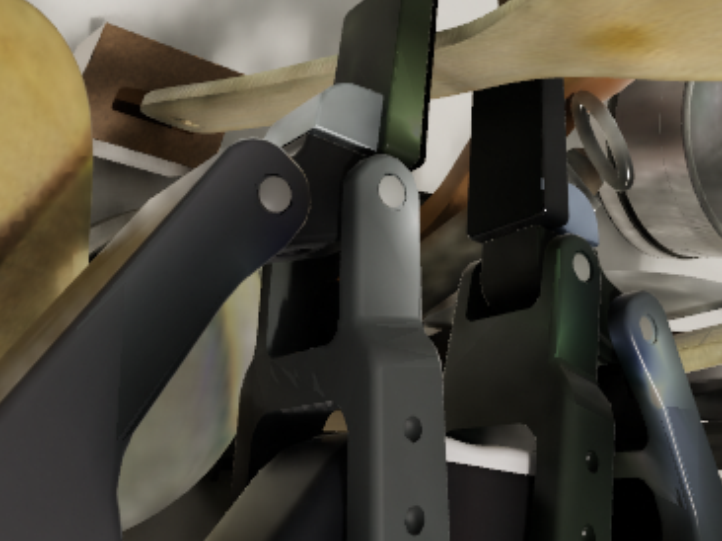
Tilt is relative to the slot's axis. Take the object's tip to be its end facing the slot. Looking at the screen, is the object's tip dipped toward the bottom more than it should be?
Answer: No

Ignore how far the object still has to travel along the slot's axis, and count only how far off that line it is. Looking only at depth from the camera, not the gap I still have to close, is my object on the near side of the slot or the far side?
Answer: It's on the far side.

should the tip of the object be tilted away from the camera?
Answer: yes

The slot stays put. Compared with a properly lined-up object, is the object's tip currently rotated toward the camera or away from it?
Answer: The tip is rotated 3.3° toward the camera.

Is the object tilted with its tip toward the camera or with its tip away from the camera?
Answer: It's tilted 3.3° with its tip toward the camera.

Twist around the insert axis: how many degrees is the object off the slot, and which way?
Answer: 2.5°, clockwise

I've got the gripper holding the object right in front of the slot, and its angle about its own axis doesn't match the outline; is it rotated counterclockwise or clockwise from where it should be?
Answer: It's rotated 2.5° clockwise from where it should be.

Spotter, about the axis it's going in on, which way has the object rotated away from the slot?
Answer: Clockwise

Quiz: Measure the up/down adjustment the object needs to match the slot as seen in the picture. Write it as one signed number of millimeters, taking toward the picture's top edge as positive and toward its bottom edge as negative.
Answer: +3.1 mm

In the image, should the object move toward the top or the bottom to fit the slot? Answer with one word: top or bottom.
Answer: top
